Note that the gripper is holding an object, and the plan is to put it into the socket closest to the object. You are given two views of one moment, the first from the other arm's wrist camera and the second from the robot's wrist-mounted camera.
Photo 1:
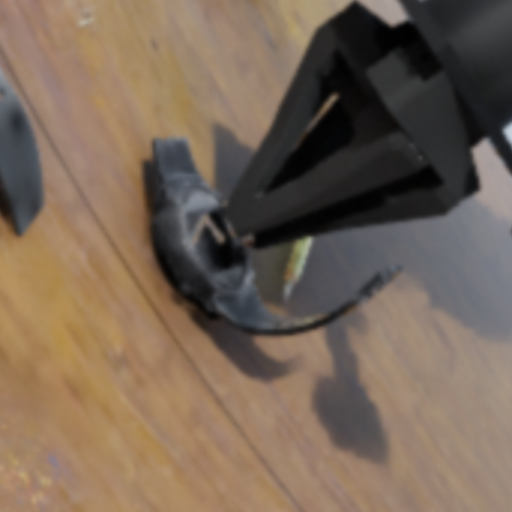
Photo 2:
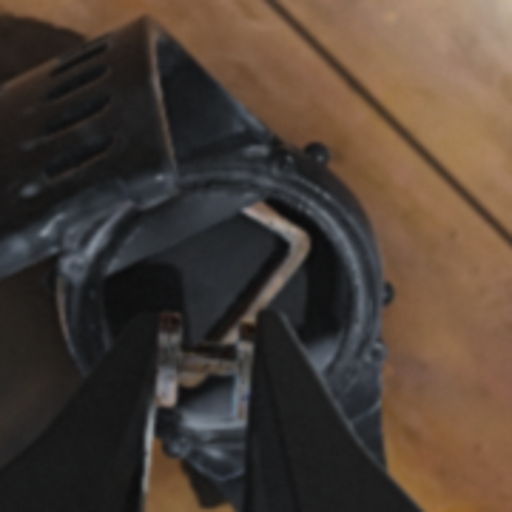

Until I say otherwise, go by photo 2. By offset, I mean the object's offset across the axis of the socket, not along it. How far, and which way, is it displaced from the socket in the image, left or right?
3.4 mm left
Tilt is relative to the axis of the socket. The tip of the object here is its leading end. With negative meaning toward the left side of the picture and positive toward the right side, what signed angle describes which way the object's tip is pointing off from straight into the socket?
+7°
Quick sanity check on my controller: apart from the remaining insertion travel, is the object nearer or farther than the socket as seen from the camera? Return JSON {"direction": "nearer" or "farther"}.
{"direction": "farther"}
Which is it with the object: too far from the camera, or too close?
Too far from the camera, 2.5 mm.
